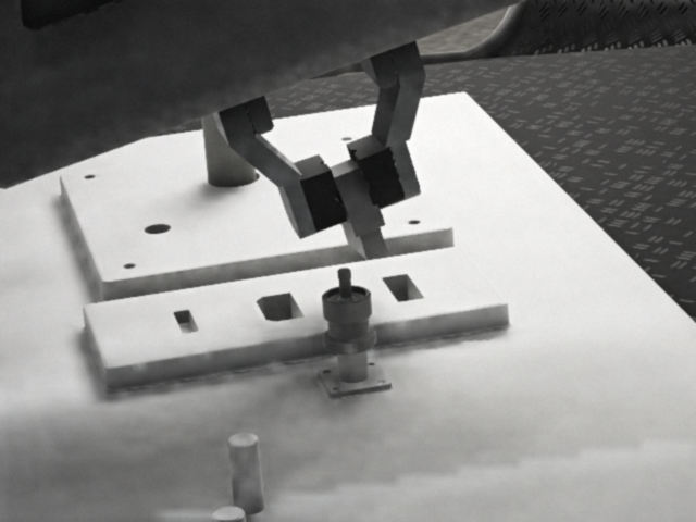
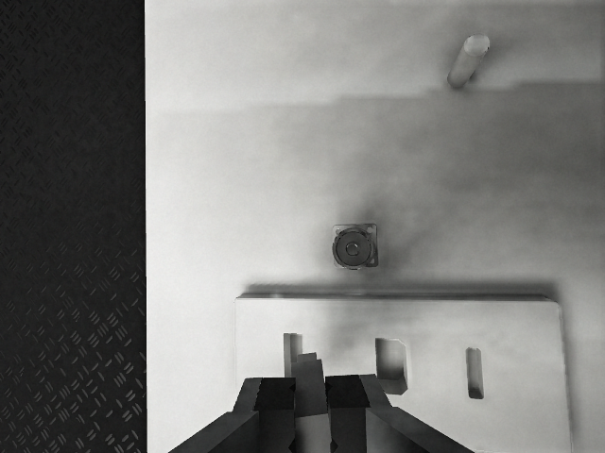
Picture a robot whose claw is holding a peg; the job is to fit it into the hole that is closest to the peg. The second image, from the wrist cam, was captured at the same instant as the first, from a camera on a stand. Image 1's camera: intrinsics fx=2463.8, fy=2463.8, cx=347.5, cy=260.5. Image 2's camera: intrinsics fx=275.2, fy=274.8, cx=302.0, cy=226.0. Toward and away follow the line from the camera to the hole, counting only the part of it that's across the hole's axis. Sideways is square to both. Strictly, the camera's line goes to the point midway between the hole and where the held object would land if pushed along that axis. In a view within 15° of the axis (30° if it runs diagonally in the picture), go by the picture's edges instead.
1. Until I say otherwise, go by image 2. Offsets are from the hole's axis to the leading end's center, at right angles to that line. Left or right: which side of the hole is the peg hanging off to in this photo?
right

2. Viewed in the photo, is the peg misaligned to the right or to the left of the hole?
Right

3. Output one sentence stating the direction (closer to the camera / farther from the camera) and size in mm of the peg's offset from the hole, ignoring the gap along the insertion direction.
The peg is 4.2 mm closer to the camera.

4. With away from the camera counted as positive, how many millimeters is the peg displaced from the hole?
-4.2 mm

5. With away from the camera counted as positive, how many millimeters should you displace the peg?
4.2 mm

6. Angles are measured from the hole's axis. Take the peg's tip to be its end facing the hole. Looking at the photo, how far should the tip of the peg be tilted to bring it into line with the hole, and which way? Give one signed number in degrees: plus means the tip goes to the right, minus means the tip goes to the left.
11°

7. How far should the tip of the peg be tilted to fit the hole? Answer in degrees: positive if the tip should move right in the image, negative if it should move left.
+11°

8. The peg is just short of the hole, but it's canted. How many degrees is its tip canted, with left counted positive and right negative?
+11°

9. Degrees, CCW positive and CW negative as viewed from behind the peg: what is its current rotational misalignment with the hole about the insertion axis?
6°

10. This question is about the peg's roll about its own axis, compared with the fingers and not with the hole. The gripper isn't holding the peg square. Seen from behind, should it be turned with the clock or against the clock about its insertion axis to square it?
It should be turned with the clock.
